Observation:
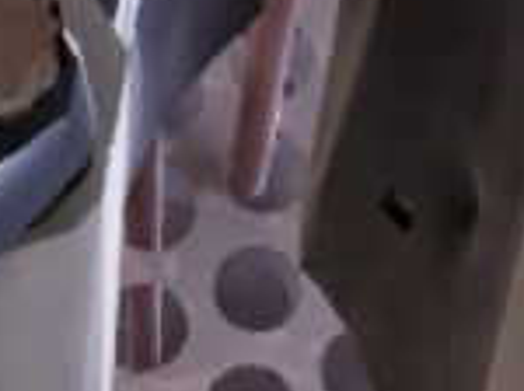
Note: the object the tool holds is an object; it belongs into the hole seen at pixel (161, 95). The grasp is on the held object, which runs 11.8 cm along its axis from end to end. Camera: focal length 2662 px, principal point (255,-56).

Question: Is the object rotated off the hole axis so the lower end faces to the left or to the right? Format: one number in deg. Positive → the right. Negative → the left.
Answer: -1
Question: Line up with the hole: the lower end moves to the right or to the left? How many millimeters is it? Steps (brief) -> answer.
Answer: Lower end at (246,181), hole at (161,95)
Gap along the axis ≈ 3.2 mm
Pushed straight in, it lands at (245,193)
Its miss has a component of 87.6 px to the right
Scale that way ≈ 11.09 px/mm
Offset = 87.6 / 11.09 = 7.9 mm
So: left, 7.9 mm
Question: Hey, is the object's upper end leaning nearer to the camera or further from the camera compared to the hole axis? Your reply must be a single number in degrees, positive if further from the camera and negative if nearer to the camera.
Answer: -7
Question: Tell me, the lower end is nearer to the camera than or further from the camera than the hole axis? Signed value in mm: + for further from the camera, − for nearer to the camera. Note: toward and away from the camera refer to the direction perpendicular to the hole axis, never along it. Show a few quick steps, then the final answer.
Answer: Lower end at (246,181), hole at (161,95)
Gap along the axis ≈ 3.2 mm
Pushed straight in, it lands at (245,193)
Its miss has a component of 95.0 px nearer to the camera
Scale that way ≈ 10.44 px/mm
Offset = 95.0 / 10.44 = 9.1 mm
So: -9.1
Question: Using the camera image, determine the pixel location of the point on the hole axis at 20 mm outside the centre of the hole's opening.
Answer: (161,9)
